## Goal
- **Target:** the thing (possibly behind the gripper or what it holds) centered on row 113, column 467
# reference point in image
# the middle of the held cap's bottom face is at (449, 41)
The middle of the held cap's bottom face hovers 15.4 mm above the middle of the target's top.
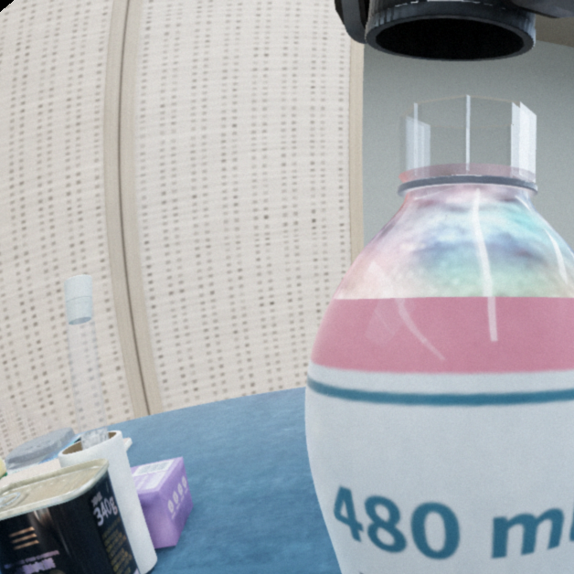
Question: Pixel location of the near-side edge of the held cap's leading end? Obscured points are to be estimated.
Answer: (448, 14)

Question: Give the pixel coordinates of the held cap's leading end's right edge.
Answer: (534, 47)

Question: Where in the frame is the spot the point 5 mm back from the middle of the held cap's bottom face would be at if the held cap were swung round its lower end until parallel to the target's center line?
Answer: (450, 21)

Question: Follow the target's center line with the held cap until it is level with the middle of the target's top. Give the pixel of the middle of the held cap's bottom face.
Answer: (448, 107)

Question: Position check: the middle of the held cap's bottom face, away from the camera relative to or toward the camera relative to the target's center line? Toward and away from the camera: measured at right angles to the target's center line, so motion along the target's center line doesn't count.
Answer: toward

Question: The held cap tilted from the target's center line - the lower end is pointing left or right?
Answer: left

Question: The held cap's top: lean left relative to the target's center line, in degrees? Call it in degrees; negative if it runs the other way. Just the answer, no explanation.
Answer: -3

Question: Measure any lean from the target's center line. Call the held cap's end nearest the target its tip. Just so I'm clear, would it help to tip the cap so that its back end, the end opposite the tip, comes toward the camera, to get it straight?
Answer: No
